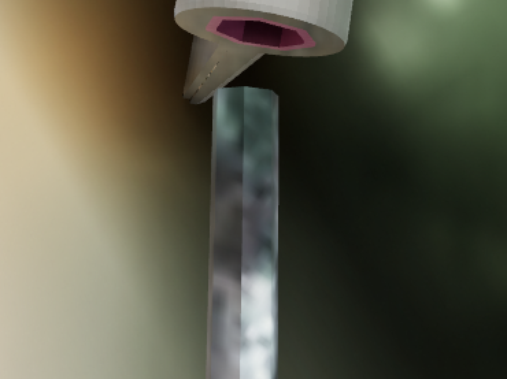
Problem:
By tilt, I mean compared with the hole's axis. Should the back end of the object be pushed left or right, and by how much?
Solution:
Left, 8°
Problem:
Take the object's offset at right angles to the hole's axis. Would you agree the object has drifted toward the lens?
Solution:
No
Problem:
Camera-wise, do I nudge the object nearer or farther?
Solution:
nearer
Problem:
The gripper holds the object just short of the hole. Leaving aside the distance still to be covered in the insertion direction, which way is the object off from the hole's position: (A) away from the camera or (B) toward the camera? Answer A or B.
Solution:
A
